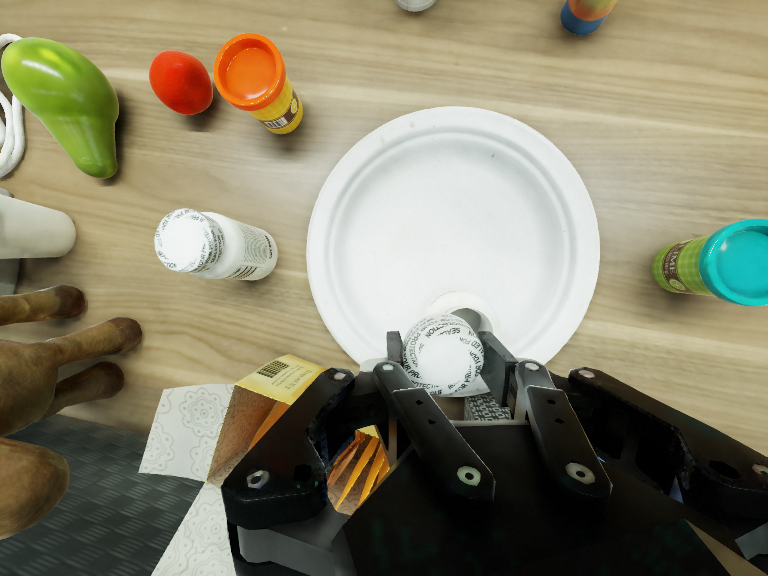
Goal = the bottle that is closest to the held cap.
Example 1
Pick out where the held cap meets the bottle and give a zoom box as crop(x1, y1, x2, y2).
crop(300, 240, 500, 440)
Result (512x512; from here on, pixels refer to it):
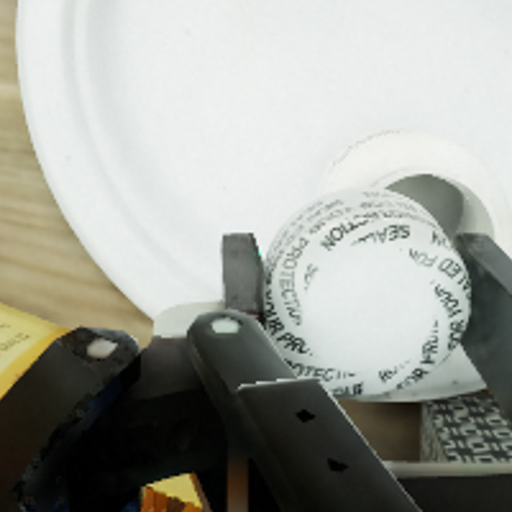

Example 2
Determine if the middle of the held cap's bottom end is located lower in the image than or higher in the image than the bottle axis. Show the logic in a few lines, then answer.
Leading end at (356, 268), bottle at (426, 240)
Gap along the axis ≈ 6.6 mm
Pushed straight on, it lands at (354, 263)
Its miss has a component of 24.2 px toward the bottom of the picture
Scale that way ≈ 4.61 px/mm
Offset = 24.2 / 4.61 = 5.2 mm
=> Lower

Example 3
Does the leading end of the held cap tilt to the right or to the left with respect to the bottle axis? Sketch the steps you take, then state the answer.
Leading end at (356, 268)
10 mm back along its center line: (364, 293)
If it were straight, that would be at (359, 278)
The difference has a component of 5.9 px to the right
At about 5.14 px/mm, that's 5.9 / 5.14 = 1.1 mm
Its tail end leans asin(1.1 / 10) = 6° that way, so its leading end points to the left
=> Left

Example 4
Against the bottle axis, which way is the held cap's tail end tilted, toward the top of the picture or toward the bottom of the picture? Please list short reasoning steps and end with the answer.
Leading end at (356, 268)
10 mm back along its center line: (364, 293)
If it were straight, that would be at (359, 278)
The difference has a component of 15.6 px toward the bottom of the picture
At about 5.05 px/mm, that's 15.6 / 5.05 = 3.1 mm
Its tail end leans asin(3.1 / 10) = 18° that way, so its leading end points toward the top of the picture
=> Down

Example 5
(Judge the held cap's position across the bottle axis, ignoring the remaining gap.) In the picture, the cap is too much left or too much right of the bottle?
Too much left

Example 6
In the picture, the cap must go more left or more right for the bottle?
More right
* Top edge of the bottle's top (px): (426, 166)
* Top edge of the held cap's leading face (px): (361, 184)
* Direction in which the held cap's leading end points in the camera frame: [0.00, -0.32, 0.95]
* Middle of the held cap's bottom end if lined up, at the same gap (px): (431, 245)
